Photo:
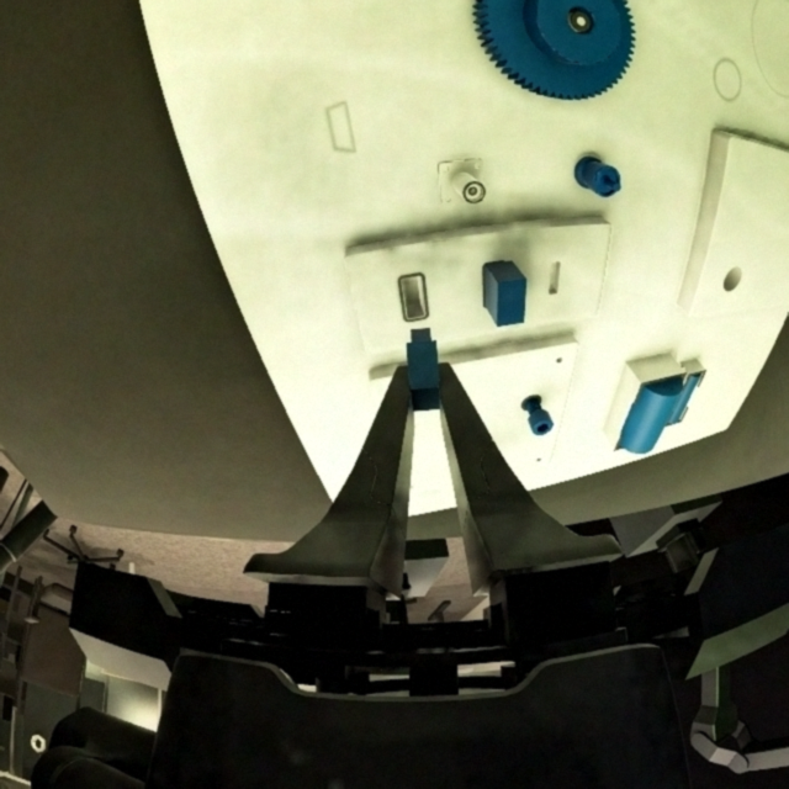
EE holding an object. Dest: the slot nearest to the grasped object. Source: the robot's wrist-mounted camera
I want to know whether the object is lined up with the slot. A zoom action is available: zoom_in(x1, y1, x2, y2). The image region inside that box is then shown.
zoom_in(350, 240, 570, 460)
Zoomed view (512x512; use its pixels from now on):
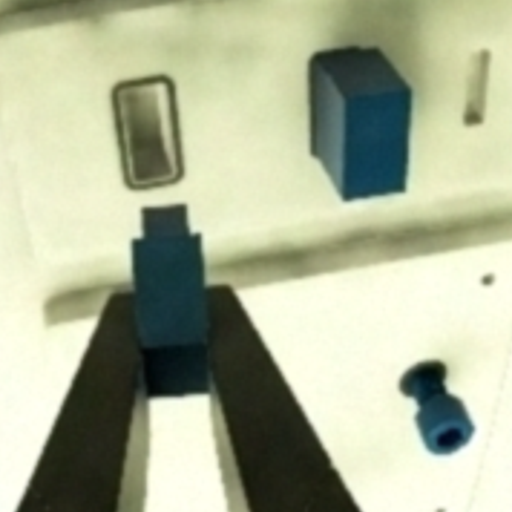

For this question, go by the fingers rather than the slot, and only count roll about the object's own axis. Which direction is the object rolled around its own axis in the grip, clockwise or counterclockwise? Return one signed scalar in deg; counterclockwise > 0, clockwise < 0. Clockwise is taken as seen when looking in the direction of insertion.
1

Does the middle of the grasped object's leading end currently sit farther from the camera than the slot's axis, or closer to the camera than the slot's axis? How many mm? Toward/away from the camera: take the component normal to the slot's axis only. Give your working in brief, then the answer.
Leading end at (169, 254), slot at (148, 135)
Gap along the axis ≈ 31.7 mm
Pushed straight in, it lands at (137, 148)
Its miss has a component of 9.3 px farther from the camera
Scale that way ≈ 4.7 px/mm
Offset = 9.3 / 4.7 = 2.0 mm
Answer: 2.0 mm farther

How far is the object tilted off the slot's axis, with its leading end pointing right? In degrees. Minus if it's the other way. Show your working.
Leading end at (169, 254)
20 mm back along its center line: (175, 342)
If it were straight, that would be at (195, 342)
The difference has a component of 19.1 px left
At about 7.27 px/mm, that's 19.1 / 7.27 = 2.6 mm
Its rear end leans asin(2.6 / 20) = 7° that way, so its leading end points right
Answer: 7

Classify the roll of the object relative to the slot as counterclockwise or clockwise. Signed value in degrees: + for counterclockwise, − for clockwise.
0

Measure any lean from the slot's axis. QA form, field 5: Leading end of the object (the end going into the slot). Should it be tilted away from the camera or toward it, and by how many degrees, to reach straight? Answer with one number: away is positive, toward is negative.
-2°

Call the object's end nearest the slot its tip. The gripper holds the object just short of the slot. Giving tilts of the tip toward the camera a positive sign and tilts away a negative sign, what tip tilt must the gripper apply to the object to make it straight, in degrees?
+2°
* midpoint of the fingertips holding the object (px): (166, 310)
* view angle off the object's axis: 37°
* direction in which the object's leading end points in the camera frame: [0.01, -0.69, 0.72]
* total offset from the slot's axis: 3.3 mm
